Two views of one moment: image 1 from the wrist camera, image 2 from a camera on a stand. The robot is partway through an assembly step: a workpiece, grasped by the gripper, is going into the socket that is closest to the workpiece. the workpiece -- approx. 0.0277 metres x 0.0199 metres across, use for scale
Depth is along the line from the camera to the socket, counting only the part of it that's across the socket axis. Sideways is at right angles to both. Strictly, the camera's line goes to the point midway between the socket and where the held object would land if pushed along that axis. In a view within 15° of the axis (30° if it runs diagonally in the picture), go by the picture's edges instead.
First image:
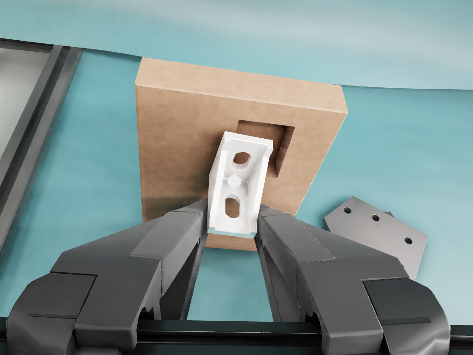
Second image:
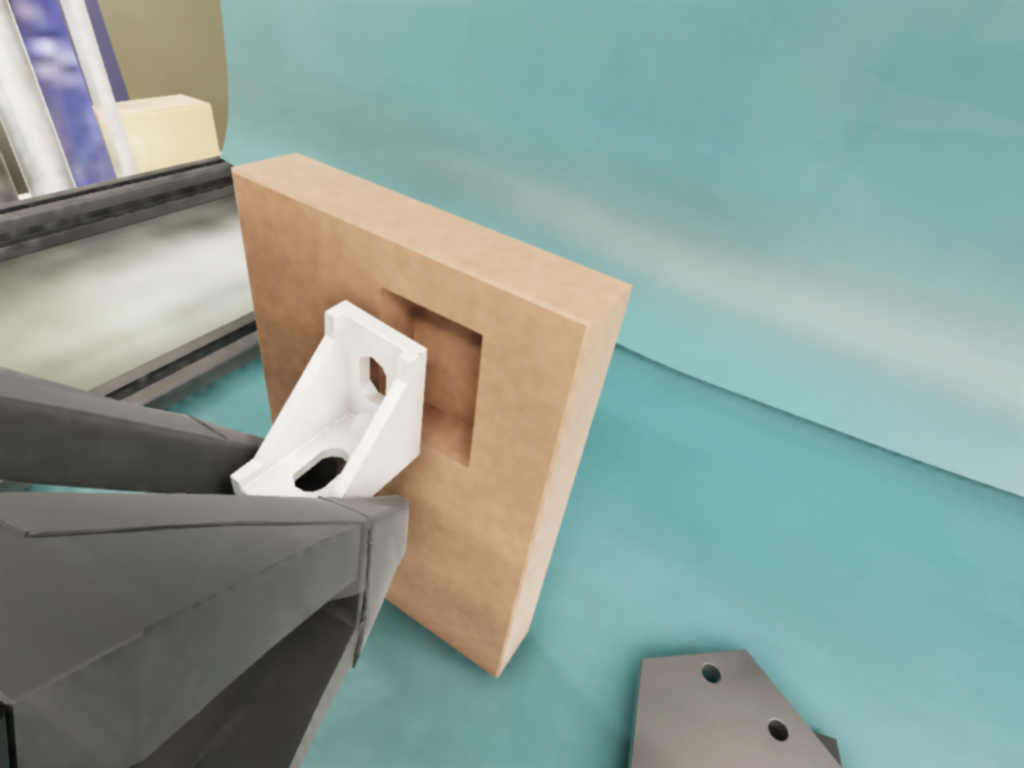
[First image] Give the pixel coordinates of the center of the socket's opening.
(258, 151)
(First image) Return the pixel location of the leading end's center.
(239, 158)
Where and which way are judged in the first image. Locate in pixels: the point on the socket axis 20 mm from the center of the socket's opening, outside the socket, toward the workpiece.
(260, 190)
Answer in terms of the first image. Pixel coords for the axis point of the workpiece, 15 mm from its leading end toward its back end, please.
(239, 189)
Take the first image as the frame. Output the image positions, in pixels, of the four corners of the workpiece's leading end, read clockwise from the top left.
(222, 130), (274, 139), (254, 181), (209, 174)
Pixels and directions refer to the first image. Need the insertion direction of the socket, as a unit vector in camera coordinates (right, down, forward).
[0.00, -0.77, 0.64]
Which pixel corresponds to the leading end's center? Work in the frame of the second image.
(383, 381)
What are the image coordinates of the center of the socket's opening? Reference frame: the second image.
(425, 381)
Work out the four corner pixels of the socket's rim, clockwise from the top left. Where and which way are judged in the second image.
(378, 285), (486, 336), (468, 468), (378, 416)
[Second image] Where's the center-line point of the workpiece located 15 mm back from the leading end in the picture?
(322, 425)
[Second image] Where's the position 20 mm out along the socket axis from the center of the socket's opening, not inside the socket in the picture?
(346, 439)
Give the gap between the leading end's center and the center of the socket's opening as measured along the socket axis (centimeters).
0.31
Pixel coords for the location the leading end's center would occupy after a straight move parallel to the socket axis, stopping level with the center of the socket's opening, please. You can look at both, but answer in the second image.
(394, 373)
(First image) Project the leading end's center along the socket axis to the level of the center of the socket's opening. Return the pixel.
(239, 152)
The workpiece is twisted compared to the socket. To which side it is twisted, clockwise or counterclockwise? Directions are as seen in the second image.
Clockwise
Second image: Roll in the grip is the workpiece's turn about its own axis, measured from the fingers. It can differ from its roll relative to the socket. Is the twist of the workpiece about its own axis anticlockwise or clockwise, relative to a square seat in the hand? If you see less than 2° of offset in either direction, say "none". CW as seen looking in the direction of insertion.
Clockwise
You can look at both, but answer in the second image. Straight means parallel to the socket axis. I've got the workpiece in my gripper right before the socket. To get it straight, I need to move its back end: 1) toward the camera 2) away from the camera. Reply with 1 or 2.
1
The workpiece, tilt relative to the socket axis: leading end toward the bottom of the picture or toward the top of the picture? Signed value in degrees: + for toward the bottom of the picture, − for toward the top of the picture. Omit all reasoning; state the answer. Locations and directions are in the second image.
-2
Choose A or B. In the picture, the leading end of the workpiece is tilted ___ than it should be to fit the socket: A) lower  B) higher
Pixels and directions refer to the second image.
B
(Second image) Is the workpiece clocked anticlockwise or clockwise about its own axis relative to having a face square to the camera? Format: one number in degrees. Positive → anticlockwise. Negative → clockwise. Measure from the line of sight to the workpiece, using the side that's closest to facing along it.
34
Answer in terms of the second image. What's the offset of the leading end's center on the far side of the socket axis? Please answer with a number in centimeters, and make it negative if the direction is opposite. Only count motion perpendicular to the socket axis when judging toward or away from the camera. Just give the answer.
0.62
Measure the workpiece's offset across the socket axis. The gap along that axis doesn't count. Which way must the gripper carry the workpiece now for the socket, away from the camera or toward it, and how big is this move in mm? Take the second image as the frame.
Toward the camera, 6.2 mm.
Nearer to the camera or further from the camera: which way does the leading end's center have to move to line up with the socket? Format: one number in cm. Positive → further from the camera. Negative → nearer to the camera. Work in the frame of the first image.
-0.05
